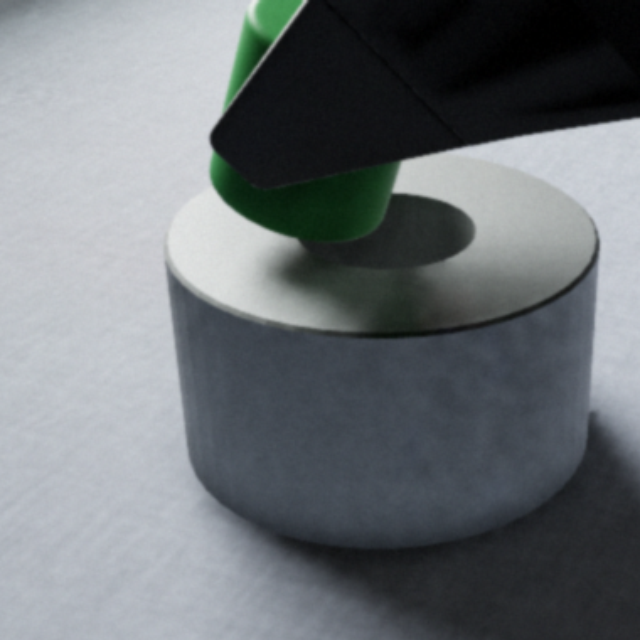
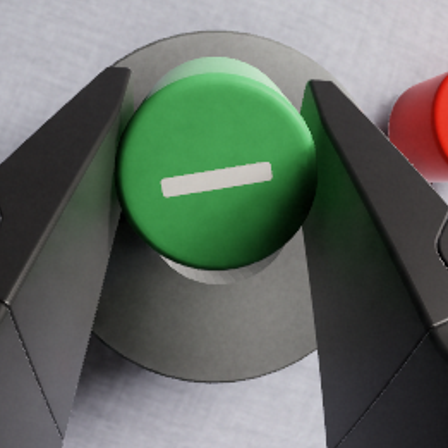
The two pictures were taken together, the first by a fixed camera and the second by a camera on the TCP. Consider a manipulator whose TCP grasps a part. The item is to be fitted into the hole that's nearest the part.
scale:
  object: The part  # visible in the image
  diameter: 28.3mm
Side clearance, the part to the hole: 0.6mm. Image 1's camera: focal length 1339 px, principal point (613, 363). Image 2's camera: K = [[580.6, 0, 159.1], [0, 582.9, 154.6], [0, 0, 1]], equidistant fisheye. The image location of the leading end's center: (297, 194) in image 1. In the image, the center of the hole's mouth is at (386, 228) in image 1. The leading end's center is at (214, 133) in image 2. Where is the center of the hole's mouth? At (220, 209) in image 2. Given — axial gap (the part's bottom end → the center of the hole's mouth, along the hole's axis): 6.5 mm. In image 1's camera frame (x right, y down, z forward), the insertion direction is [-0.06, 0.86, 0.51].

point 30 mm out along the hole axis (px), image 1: (382, 53)
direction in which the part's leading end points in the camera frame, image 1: [-0.36, 0.76, 0.53]
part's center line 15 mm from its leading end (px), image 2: (215, 153)
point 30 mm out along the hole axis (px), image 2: (242, 217)
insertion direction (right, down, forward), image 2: [0.00, 0.05, 1.00]
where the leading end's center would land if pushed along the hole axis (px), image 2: (211, 136)
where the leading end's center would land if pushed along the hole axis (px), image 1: (299, 230)

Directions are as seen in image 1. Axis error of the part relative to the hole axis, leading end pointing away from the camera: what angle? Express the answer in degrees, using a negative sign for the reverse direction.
7

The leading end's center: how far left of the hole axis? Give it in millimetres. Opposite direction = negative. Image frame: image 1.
14.2

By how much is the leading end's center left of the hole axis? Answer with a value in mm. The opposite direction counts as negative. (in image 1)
14.2

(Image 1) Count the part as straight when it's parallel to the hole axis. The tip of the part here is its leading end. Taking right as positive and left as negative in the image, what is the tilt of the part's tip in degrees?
-16°

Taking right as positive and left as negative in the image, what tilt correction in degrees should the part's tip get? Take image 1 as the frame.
16°

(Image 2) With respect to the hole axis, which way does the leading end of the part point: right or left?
right

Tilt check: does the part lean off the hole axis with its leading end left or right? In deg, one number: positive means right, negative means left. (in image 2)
5
